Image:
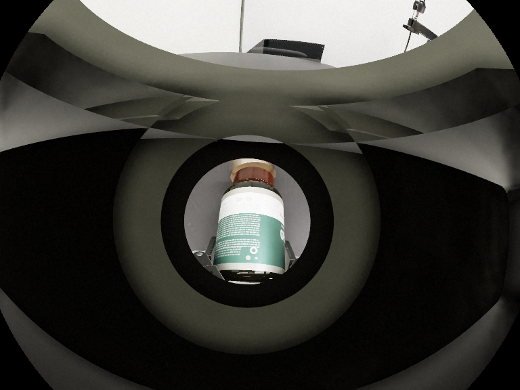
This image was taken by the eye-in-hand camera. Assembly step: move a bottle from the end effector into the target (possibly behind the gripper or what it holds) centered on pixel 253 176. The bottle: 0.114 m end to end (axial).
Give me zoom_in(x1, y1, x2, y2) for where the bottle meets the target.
zoom_in(150, 140, 340, 330)
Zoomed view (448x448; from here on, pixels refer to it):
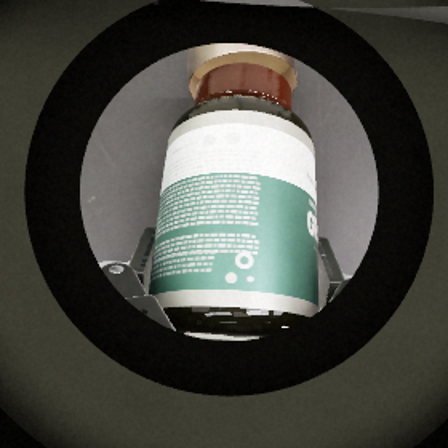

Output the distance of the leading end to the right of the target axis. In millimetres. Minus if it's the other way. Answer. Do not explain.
0.0

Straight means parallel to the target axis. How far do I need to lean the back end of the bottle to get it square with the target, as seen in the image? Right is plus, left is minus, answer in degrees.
6°

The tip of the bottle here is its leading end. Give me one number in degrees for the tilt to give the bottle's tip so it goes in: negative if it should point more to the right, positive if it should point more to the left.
+6°

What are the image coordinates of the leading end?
(244, 94)

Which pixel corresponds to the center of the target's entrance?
(243, 85)

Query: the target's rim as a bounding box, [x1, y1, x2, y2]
[190, 51, 296, 113]

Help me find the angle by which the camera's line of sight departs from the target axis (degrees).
55°

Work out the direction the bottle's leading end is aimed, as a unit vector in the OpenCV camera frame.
[0.03, -0.83, 0.56]

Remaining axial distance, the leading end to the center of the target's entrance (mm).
5.8 mm

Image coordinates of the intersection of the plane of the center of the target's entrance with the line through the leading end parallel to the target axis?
(243, 84)

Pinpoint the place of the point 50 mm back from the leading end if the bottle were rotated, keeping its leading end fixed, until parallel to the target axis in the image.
(252, 193)
